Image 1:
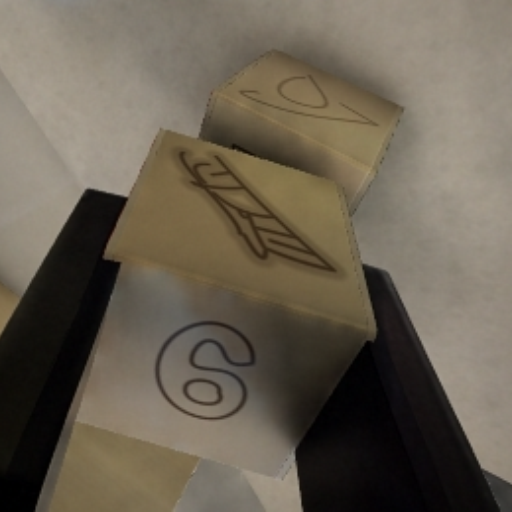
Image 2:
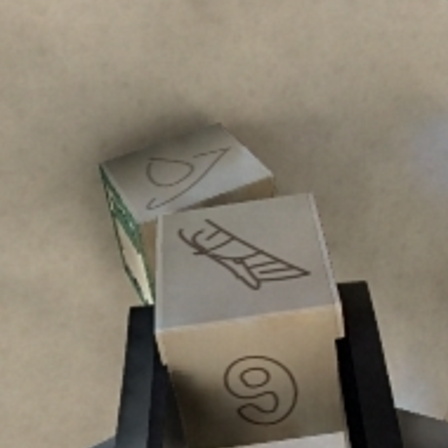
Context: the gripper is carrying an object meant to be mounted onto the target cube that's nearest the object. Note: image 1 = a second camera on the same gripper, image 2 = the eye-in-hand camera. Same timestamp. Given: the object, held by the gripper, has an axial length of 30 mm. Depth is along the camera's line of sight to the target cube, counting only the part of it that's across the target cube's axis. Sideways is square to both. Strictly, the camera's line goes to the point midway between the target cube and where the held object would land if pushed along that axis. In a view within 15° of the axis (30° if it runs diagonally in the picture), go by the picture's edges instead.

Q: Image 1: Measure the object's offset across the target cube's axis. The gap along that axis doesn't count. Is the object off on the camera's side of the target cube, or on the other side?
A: the other side
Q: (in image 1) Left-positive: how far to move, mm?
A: -2 mm
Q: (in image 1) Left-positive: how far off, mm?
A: 2 mm
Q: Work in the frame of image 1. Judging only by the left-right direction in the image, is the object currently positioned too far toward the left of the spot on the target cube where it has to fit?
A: Yes
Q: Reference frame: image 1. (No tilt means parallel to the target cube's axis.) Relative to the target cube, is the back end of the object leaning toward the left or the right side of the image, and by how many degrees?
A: Toward the right side, 19 degrees
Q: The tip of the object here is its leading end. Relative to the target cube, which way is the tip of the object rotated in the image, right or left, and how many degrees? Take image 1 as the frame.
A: Left, 19 degrees
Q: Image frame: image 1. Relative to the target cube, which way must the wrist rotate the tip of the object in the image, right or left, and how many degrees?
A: Right, 19 degrees
